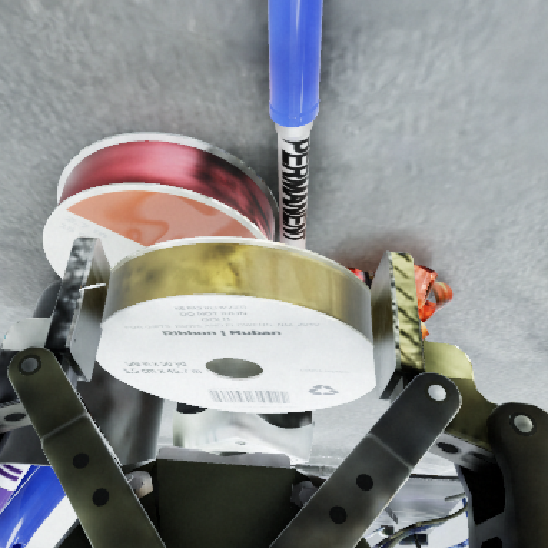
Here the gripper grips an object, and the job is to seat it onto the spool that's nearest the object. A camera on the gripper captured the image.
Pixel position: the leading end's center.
[236, 317]

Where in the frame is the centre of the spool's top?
[160, 269]

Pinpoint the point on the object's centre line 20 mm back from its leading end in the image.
[231, 367]

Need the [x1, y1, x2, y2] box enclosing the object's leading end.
[101, 234, 377, 368]

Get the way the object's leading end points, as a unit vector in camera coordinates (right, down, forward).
[0.10, -0.90, 0.43]

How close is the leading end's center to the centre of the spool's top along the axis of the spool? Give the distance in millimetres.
29 mm

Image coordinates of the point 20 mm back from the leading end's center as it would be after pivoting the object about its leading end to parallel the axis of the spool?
[231, 366]

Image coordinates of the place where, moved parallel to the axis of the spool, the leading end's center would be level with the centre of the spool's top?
[242, 252]

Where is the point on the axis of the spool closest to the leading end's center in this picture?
[149, 329]

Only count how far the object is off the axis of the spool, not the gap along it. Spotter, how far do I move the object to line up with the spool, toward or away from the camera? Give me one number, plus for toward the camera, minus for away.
-21 mm

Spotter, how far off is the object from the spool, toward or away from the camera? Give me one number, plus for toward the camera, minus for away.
+21 mm

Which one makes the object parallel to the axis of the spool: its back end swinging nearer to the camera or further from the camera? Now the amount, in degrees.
Nearer, 2 deg

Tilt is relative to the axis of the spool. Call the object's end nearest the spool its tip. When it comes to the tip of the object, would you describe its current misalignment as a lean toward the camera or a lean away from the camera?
Toward
